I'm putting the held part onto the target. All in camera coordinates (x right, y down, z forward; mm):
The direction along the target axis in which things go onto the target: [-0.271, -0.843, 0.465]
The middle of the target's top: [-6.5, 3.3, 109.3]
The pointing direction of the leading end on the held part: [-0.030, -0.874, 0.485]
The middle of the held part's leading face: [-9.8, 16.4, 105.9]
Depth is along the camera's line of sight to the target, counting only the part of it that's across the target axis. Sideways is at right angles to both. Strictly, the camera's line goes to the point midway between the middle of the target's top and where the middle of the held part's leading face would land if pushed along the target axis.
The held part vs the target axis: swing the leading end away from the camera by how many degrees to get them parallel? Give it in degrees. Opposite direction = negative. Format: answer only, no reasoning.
-1
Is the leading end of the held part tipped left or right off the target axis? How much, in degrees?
Right, 14°
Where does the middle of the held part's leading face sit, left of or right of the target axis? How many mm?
Left, 6.8 mm
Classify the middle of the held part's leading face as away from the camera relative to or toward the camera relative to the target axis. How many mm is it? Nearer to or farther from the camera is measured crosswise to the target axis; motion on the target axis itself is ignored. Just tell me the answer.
Away, 3.0 mm
